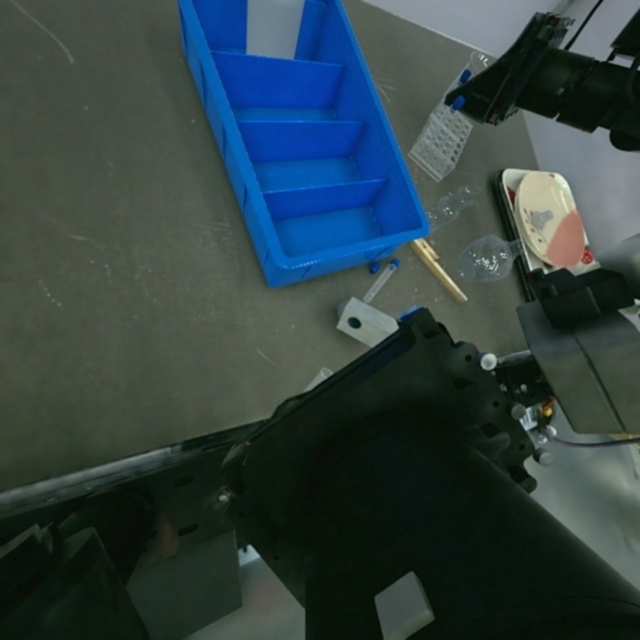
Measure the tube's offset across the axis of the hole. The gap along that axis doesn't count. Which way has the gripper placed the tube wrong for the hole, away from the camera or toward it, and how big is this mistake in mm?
Toward the camera, 3.9 mm.
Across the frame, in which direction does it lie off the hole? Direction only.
right
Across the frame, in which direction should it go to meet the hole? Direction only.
left
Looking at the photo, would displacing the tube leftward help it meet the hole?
Yes
